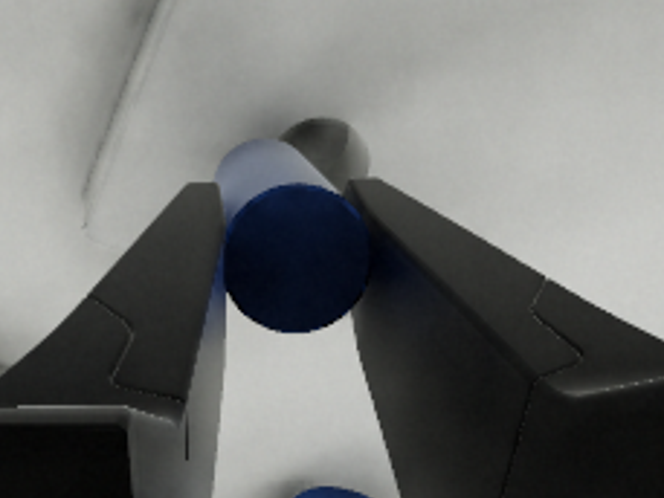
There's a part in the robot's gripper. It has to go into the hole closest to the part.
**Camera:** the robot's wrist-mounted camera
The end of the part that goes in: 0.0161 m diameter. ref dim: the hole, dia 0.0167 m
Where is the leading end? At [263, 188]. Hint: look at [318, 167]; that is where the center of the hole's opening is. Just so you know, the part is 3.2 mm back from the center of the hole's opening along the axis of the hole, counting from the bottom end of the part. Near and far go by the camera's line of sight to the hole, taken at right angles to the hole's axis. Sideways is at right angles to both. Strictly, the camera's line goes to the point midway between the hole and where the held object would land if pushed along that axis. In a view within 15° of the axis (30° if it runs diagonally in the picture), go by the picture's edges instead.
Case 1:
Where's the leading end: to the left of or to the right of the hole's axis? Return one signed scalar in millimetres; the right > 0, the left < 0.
-9.4
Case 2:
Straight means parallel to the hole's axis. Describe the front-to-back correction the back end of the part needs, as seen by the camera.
Leaning away from the camera
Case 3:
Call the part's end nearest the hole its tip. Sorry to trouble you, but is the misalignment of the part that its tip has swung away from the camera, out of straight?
Yes
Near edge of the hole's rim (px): [300, 122]
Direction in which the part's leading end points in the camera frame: [0.02, -0.15, 0.99]
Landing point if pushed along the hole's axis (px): [260, 180]
